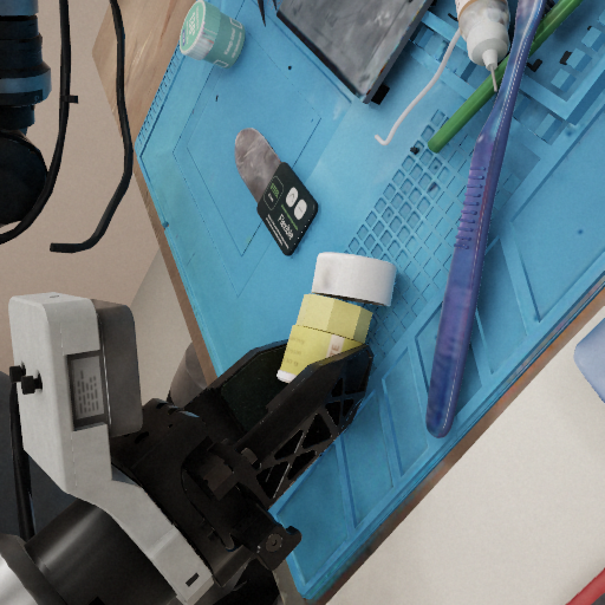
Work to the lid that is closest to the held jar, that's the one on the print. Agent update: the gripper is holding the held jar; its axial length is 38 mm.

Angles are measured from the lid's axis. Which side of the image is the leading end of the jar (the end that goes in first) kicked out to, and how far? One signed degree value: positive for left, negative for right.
-6°
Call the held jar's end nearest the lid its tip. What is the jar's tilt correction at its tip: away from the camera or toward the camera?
The tip needs 4° toward the camera.
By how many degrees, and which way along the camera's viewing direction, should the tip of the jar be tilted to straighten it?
4° toward the camera
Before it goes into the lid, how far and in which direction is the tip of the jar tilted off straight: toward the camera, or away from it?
4° away from the camera
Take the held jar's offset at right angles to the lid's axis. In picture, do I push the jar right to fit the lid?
Yes
